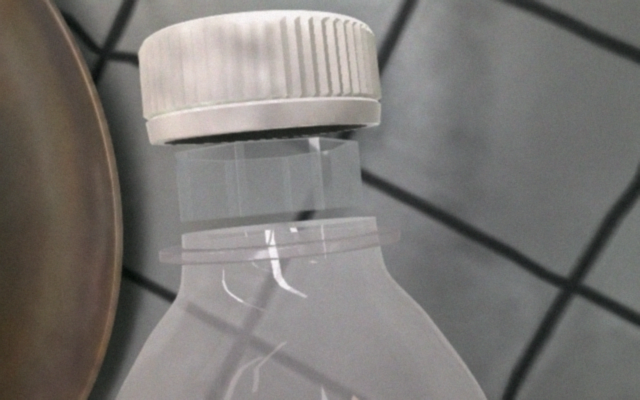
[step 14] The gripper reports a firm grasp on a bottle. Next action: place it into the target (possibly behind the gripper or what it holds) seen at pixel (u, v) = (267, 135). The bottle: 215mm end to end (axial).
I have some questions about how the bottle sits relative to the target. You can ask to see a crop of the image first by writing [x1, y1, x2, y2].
[110, 60, 450, 400]
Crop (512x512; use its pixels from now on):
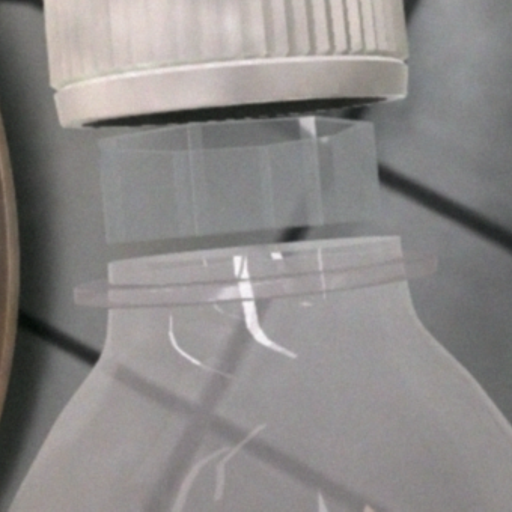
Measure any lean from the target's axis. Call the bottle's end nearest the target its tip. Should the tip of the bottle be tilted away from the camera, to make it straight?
No
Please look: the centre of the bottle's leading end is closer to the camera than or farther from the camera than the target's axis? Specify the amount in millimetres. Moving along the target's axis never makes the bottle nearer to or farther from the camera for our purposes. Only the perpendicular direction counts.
Hard to tell from this view: probably between 2 mm closer and 11 mm farther. I'd look again from closer, or from another side.
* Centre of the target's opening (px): (237, 113)
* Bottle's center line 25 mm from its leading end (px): (258, 422)
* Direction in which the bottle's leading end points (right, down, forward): [-0.09, -1.00, 0.01]
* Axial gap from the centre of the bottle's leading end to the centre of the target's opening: 2 mm
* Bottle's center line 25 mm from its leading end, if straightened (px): (261, 414)
